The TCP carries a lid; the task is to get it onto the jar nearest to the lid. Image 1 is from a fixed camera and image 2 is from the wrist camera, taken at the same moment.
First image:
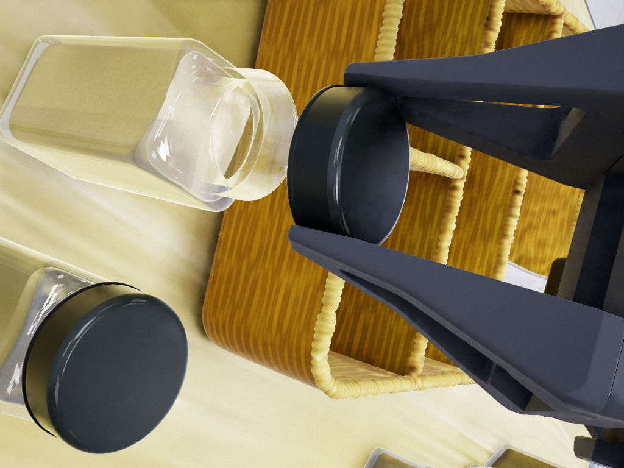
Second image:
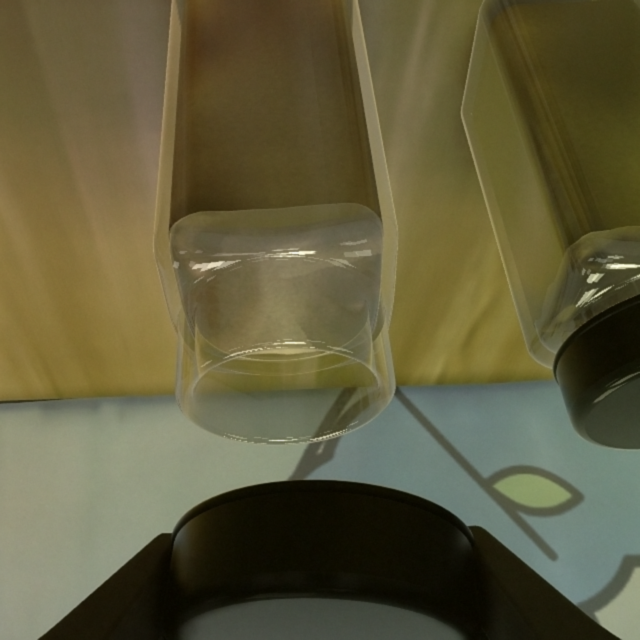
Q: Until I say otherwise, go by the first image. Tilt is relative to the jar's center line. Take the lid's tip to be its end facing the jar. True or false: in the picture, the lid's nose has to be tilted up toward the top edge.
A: True

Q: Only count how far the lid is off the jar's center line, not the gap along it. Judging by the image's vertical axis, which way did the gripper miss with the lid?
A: Down

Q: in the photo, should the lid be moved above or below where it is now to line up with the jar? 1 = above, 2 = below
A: 1

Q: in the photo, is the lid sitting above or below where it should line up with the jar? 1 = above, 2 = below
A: 2

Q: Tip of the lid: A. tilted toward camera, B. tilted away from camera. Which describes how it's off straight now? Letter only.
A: A

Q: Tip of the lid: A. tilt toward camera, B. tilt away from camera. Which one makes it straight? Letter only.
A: B

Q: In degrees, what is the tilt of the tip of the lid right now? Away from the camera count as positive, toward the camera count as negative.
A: -8°

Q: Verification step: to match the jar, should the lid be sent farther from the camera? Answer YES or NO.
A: NO

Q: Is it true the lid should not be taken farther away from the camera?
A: Yes
